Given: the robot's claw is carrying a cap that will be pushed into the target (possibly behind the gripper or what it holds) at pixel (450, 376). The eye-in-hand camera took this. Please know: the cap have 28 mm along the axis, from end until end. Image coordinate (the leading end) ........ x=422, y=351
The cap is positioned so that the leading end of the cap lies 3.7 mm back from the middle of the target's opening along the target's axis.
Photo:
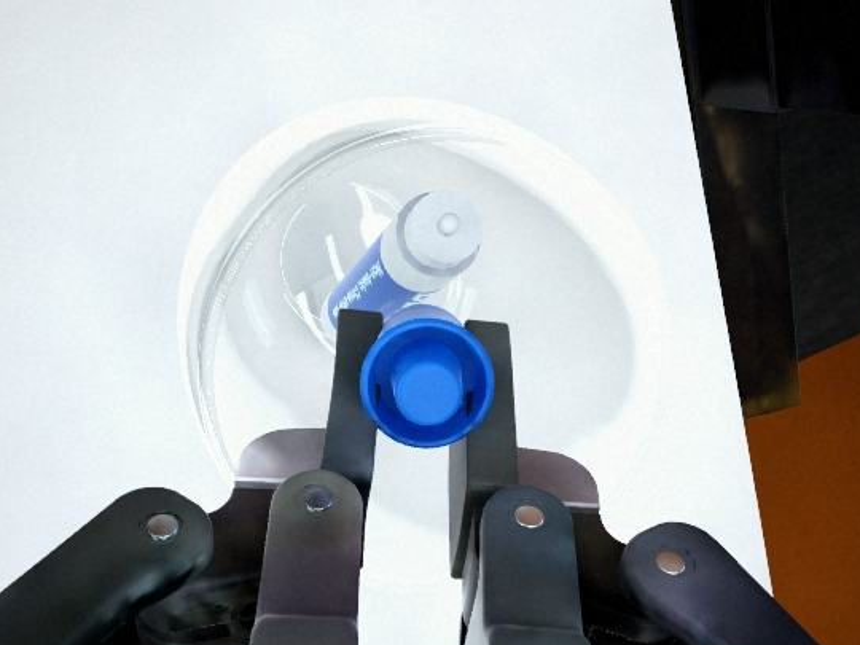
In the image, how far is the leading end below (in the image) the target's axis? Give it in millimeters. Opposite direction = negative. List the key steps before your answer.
Leading end at x=422, y=351, target at x=450, y=376
Gap along the axis ≈ 3.7 mm
Pushed straight in, it lands at x=417, y=346
Its miss has a component of 32.0 px up in the image
Scale that way ≈ 5.8 px/mm
Offset = 32.0 / 5.8 = 5.5 mm
So: -5.5
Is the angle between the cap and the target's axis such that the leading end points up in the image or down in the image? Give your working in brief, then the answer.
Leading end at x=422, y=351
20 mm back along its center line: x=426, y=380
If it were straight, that would be at x=451, y=385
The difference has a component of 6.1 px up in the image
At about 6.62 px/mm, that's 6.1 / 6.62 = 0.9 mm
Its tail end leans asin(0.9 / 20) = 3° that way, so its leading end points down in the image
So: down
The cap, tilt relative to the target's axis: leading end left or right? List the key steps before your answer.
Leading end at x=422, y=351
20 mm back along its center line: x=426, y=380
If it were straight, that would be at x=451, y=385
The difference has a component of 23.9 px left
At about 6.74 px/mm, that's 23.9 / 6.74 = 3.5 mm
Its tail end leans asin(3.5 / 20) = 10° that way, so its leading end points right
So: right
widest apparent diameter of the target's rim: 461 px
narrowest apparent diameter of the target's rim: 431 px
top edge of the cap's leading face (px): x=421, y=303
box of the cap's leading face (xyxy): [374, 304, 470, 398]
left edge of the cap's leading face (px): x=374, y=352
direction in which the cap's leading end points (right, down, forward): [-0.07, -0.23, 0.97]
